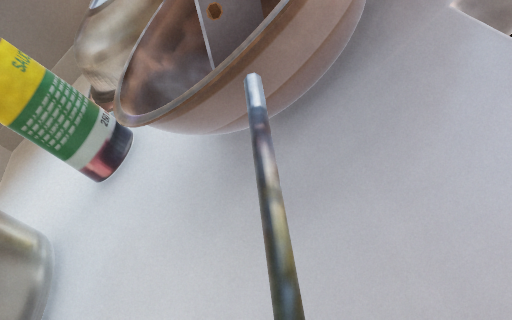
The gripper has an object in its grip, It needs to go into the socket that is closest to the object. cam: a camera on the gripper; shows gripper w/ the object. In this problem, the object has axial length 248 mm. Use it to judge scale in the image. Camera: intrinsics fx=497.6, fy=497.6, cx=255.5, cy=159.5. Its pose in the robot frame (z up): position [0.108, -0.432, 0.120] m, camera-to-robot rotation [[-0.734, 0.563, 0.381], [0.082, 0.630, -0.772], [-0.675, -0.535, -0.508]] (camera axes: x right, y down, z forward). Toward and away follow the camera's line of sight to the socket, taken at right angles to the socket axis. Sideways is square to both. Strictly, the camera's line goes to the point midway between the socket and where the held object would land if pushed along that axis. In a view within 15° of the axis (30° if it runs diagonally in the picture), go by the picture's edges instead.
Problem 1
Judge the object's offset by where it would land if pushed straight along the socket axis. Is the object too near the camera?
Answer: Yes

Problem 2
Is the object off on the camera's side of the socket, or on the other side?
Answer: the camera's side

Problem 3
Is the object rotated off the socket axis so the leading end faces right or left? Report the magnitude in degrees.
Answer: Right, 8°

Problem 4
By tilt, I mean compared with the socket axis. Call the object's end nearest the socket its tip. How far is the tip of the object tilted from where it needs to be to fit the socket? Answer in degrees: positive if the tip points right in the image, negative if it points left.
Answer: +8°

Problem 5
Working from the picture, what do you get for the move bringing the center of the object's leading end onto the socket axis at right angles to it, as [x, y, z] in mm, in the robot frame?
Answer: [0.7, 0.1, -3.9]

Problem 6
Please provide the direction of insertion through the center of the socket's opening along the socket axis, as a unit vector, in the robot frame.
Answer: [0.19, -0.98, 0.00]
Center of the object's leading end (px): [252, 81]
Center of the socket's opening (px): [214, 11]
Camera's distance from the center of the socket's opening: 32.1 cm
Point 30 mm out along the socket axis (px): [222, 25]
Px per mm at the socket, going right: 1.6
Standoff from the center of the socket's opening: 120.9 mm
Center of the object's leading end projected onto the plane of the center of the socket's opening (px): [210, 6]
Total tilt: 9°
